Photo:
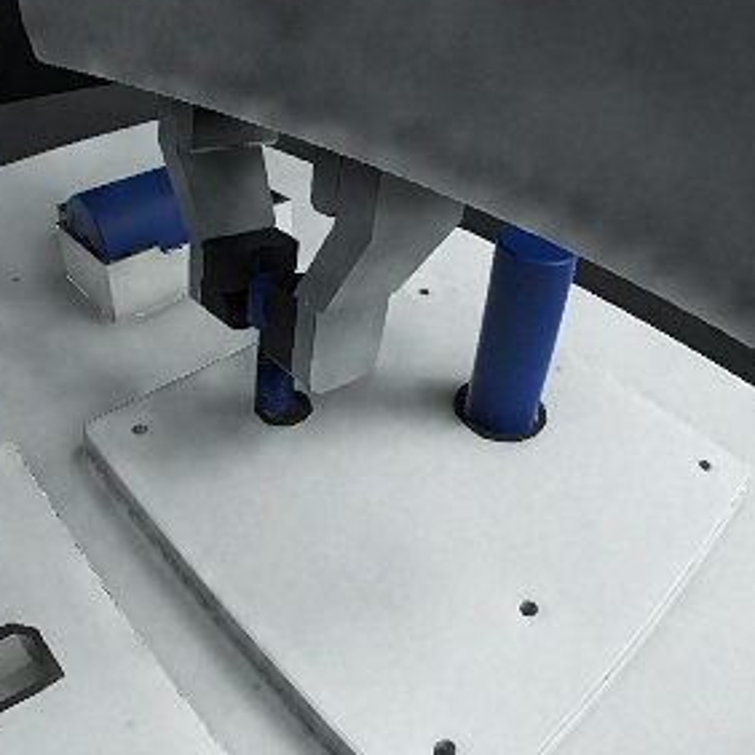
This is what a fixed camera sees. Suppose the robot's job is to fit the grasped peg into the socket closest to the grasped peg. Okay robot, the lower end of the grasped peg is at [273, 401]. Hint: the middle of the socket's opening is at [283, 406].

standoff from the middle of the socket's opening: 2.3 mm
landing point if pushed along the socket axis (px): [273, 409]
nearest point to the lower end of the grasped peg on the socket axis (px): [283, 398]

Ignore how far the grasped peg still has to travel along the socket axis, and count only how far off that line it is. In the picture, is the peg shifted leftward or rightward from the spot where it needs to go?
It's shifted leftward.

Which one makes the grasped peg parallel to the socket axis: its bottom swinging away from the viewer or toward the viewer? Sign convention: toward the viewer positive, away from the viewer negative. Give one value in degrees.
-4
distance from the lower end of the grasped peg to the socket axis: 2.4 mm
